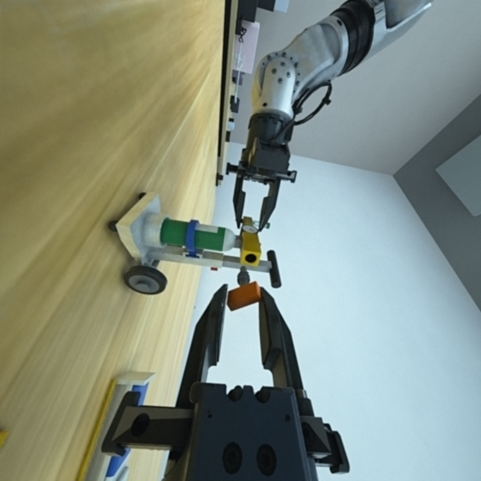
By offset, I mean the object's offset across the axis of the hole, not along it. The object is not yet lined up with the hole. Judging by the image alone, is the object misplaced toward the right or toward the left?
Toward the left
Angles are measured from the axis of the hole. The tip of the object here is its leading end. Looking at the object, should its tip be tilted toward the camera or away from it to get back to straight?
toward
